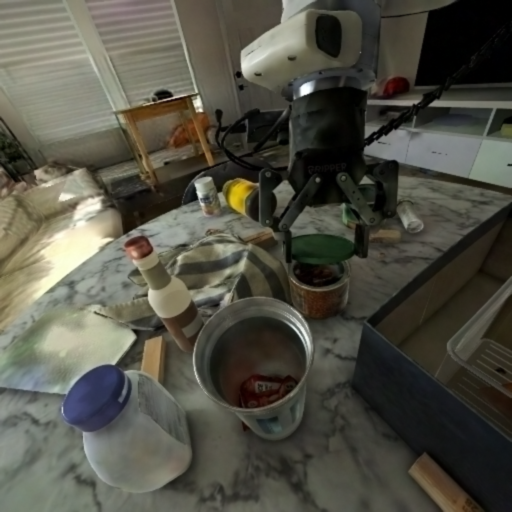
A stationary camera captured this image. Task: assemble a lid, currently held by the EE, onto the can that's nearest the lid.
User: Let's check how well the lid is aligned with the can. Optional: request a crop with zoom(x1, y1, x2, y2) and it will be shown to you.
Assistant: zoom(260, 210, 370, 320)
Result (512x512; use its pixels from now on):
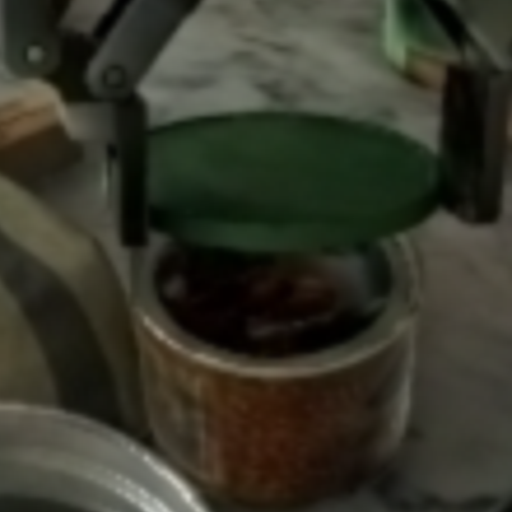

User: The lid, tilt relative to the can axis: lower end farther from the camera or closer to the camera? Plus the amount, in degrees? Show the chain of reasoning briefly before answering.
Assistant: Lower end at (267,184)
10 mm back along its center line: (268,150)
If it were straight, that would be at (266,155)
The difference has a component of 6.1 px farther from the camera
At about 2.14 px/mm, that's 6.1 / 2.14 = 2.9 mm
Its top leans asin(2.9 / 10) = 17° that way, so its lower end points closer to the camera
=> closer, 17°

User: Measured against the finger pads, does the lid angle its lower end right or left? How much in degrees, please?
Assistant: Hard to tell from this view: somewhere between 25° left and 17° right. I'd look again from closer, or from another side.

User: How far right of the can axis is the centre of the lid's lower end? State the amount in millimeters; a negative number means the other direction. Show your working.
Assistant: Lower end at (267,184), can at (270,264)
Gap along the axis ≈ 29.5 mm
Pushed straight on, it lands at (268,262)
Its miss has a component of 1.8 px left
Scale that way ≈ 3.47 px/mm
Offset = 1.8 / 3.47 = 0.5 mm
=> -0.5

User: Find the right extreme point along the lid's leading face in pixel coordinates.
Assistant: (441,186)

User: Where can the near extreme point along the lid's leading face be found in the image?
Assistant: (270,251)

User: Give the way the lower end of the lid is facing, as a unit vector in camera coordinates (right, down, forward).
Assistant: [0.07, 0.92, 0.38]

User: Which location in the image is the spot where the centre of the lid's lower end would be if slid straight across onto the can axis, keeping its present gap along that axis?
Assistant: (269,186)
